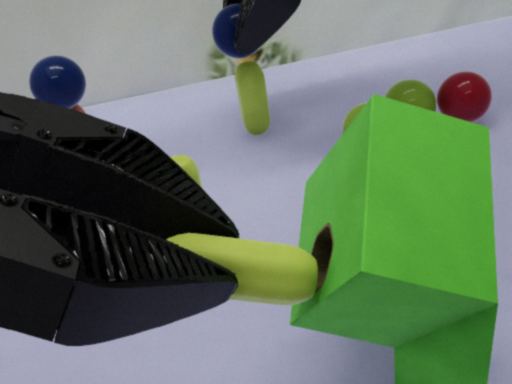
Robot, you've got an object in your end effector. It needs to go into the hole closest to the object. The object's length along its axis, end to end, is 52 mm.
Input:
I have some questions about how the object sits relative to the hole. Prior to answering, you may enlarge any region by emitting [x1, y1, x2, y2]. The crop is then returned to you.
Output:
[190, 160, 390, 360]
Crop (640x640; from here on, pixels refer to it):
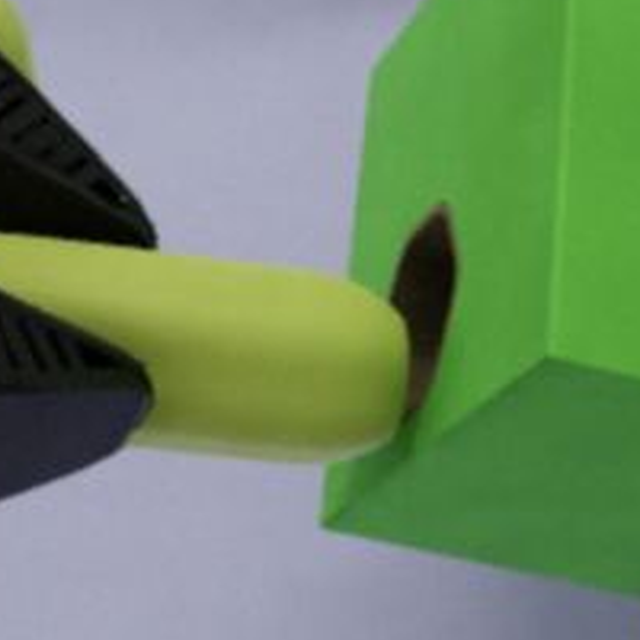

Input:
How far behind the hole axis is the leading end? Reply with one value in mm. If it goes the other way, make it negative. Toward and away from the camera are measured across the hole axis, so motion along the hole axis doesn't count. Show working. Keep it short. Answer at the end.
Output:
Leading end at (396, 378), hole at (415, 316)
Gap along the axis ≈ 1.7 mm
Pushed straight in, it lands at (411, 382)
Its miss has a component of 10.0 px toward the viewer
Scale that way ≈ 2.77 px/mm
Offset = 10.0 / 2.77 = 3.6 mm
So: -3.6

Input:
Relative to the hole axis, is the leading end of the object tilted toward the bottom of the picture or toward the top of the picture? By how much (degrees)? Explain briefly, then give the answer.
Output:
Leading end at (396, 378)
20 mm back along its center line: (212, 357)
If it were straight, that would be at (218, 337)
The difference has a component of 20.5 px toward the bottom of the picture
At about 9.54 px/mm, that's 20.5 / 9.54 = 2.1 mm
Its rear end leans asin(2.1 / 20) = 6° that way, so its leading end points toward the top of the picture
So: 6° up

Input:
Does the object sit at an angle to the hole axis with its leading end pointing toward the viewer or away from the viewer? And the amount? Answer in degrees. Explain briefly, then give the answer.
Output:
If it were straight, the object would be seen about 73° from end-on
It's seen about 78° from end-on
Its rear end leans 78 - 73 = 5° away from the viewer, so its leading end points toward the viewer
So: 5° toward

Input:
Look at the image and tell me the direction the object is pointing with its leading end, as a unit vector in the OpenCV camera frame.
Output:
[0.99, 0.13, 0.10]

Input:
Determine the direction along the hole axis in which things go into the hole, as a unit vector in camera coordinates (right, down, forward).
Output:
[0.96, 0.24, 0.17]
